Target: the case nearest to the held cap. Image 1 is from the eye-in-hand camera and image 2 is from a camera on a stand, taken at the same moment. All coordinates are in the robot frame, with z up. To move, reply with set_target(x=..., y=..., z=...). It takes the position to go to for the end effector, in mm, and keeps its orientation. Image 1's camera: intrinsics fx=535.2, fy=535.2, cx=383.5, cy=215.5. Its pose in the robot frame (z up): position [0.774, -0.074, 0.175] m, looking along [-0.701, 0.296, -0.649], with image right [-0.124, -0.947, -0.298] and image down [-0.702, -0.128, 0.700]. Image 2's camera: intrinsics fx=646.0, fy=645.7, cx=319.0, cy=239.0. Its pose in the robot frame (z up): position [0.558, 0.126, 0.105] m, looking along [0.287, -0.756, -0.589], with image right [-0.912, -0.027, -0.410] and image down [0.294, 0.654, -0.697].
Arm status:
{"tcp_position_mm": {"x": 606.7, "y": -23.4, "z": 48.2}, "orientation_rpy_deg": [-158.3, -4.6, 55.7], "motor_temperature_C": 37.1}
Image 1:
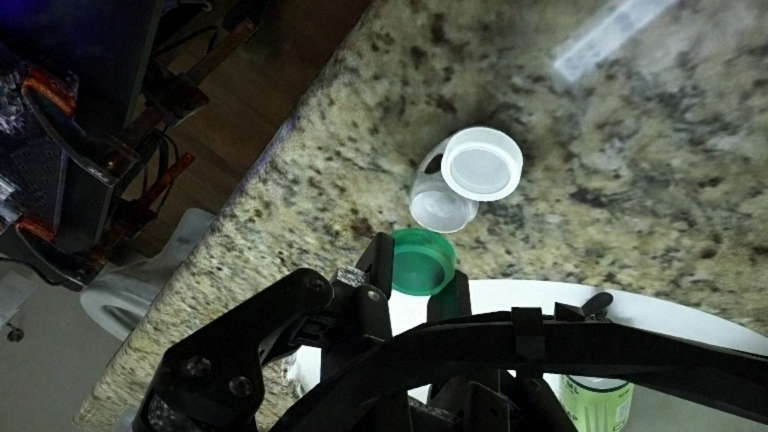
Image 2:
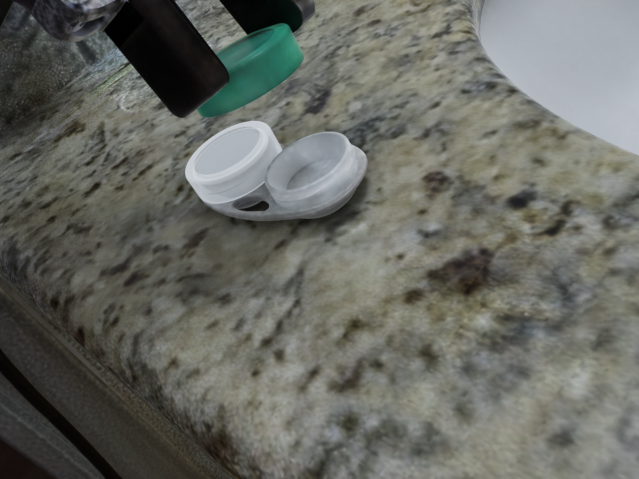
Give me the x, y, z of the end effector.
{"x": 606.7, "y": -23.4, "z": 48.2}
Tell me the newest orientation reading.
[-158.3, -4.6, 55.7]
